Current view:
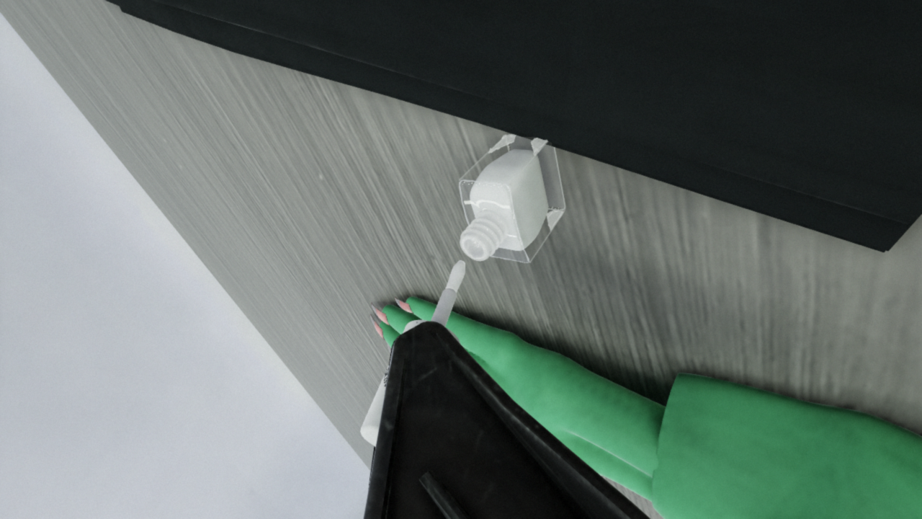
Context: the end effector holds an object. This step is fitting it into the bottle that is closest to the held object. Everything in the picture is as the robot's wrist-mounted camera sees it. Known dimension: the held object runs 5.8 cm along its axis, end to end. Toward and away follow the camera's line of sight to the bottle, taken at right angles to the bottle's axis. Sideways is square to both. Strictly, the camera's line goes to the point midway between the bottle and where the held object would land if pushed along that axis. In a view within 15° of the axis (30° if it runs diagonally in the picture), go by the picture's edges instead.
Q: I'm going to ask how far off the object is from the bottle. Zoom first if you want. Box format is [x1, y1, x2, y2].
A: [390, 200, 530, 340]
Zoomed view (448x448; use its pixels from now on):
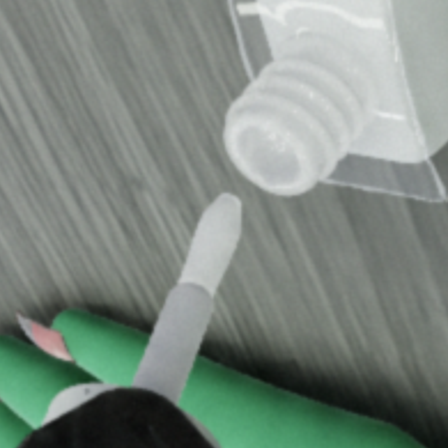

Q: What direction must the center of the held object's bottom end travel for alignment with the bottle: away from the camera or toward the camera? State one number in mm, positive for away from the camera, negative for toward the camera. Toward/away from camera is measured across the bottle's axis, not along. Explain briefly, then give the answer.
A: Leading end at (230, 201), bottle at (266, 157)
Gap along the axis ≈ 6.5 mm
Pushed straight in, it lands at (266, 158)
Its miss has a component of 0.9 px away from the camera
Scale that way ≈ 5.99 px/mm
Offset = 0.9 / 5.99 = 0.2 mm
Answer: -0.2

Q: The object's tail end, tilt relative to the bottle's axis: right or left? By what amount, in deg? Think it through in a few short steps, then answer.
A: Leading end at (230, 201)
20 mm back along its center line: (164, 370)
If it were straight, that would be at (110, 345)
The difference has a component of 56.8 px right
At about 11.35 px/mm, that's 56.8 / 11.35 = 5.0 mm
Its tail end leans asin(5.0 / 20) = 14° that way, so its leading end points left
Answer: 14° right
